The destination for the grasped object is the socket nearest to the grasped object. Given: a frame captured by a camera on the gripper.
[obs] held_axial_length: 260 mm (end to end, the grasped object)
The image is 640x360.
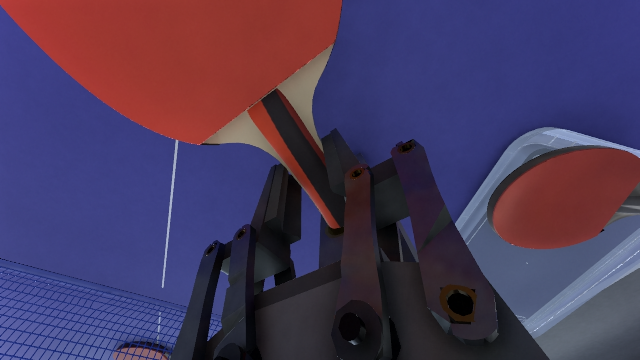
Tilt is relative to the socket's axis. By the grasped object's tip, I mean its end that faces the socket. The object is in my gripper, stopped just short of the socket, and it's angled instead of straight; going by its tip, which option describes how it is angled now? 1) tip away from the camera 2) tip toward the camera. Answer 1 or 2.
1
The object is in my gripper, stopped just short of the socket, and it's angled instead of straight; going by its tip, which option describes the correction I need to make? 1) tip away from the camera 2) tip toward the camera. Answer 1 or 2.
2
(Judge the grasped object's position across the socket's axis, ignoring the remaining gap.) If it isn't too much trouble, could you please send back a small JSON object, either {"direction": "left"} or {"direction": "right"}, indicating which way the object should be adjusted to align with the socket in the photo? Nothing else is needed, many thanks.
{"direction": "left"}
